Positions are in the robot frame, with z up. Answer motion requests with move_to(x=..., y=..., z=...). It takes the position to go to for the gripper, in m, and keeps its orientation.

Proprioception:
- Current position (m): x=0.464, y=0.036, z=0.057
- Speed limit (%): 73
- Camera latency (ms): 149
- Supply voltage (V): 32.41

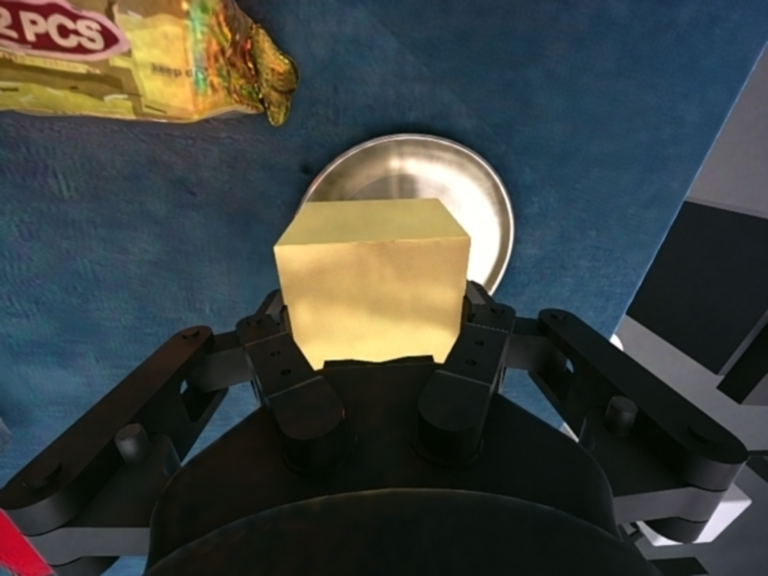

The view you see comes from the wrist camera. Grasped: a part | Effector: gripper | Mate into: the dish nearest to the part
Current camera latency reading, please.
149 ms
